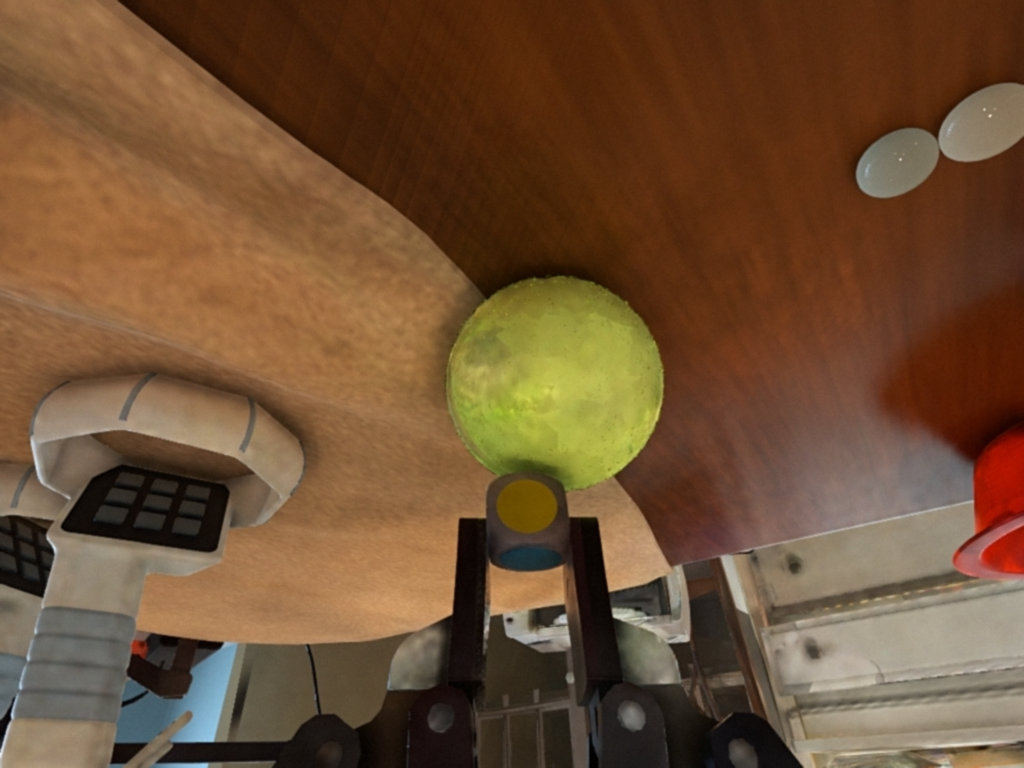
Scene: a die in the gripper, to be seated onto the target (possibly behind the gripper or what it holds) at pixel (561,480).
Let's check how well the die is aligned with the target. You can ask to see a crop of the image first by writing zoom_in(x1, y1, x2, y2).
zoom_in(390, 420, 610, 640)
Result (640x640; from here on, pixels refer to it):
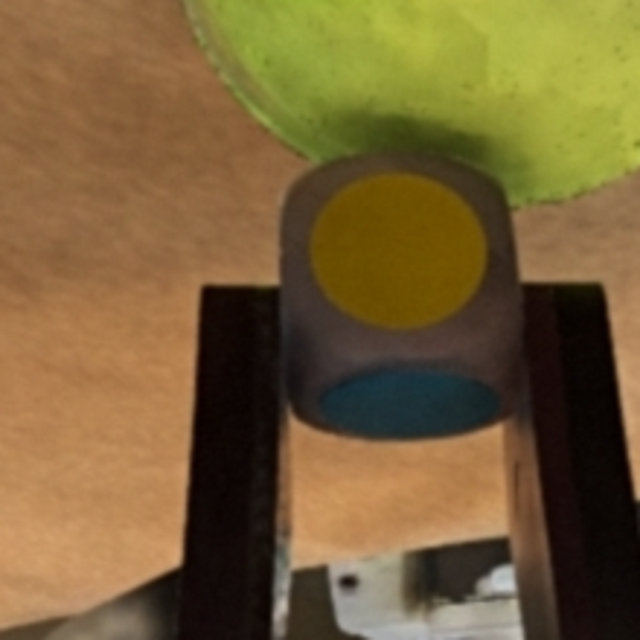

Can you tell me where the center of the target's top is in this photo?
(498, 176)

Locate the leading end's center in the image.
(392, 199)

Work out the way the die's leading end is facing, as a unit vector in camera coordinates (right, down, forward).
[-0.02, -0.77, 0.63]

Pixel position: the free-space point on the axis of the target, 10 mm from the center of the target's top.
(507, 278)

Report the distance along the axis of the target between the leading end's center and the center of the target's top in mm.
3 mm

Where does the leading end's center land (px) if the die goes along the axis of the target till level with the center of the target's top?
(391, 172)

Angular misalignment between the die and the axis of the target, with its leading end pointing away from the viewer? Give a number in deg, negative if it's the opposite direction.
3

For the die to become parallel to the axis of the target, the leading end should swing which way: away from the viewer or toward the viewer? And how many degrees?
Toward, 3°
